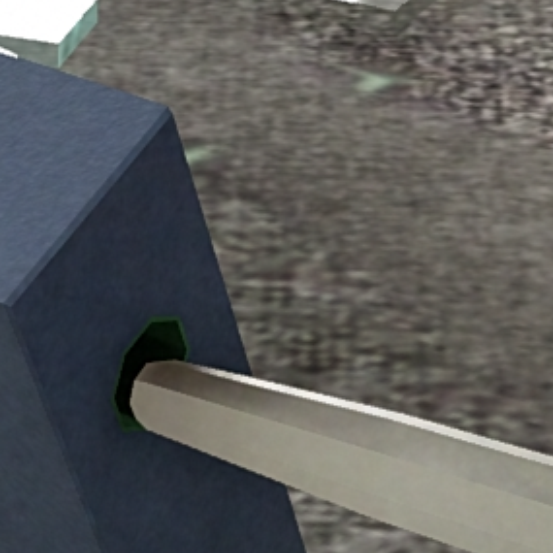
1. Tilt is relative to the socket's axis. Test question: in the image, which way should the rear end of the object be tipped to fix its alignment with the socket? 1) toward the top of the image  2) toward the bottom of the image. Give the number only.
2
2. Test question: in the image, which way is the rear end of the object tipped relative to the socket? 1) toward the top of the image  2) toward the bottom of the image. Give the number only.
1
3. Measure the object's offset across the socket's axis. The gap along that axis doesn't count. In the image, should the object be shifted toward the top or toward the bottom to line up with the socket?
Toward the top
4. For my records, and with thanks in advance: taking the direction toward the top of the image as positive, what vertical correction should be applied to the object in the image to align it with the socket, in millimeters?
+1.6 mm
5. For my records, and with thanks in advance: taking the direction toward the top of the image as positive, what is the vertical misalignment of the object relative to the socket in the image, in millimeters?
-1.6 mm
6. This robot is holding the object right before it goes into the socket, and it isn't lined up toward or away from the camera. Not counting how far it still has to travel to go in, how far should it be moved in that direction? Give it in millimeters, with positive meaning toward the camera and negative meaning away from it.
-0.7 mm
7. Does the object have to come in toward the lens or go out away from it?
out
